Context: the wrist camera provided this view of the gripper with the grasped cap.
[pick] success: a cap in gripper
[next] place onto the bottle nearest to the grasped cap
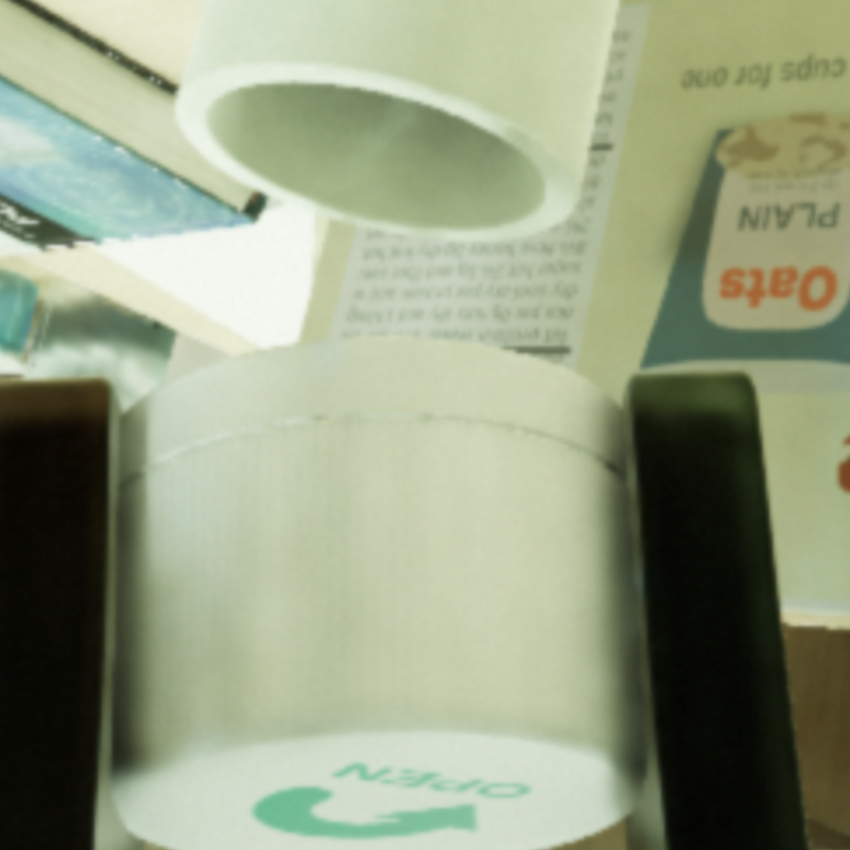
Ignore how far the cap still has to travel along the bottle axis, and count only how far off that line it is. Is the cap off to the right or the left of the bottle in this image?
The right

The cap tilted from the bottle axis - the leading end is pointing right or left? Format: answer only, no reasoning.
left

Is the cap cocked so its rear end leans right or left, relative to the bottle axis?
right

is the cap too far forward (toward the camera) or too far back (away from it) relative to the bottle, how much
too far back, 1.8 mm

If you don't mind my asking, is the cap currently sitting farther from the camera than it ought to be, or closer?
farther

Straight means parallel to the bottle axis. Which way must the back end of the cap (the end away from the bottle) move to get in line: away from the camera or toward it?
Away from the camera

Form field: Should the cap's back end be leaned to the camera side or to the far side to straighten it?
The back end should be leaned 11° to the far side.
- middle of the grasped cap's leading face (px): [371, 451]
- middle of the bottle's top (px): [375, 161]
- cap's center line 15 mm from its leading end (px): [376, 703]
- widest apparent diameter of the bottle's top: 411 px
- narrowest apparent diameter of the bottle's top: 149 px
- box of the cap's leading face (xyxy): [107, 334, 631, 547]
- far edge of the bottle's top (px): [362, 229]
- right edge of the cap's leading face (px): [627, 457]
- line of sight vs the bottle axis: 69 degrees
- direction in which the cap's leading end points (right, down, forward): [-0.03, -0.85, 0.52]
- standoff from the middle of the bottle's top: 17.2 mm
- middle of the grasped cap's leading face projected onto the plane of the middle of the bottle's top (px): [432, 185]
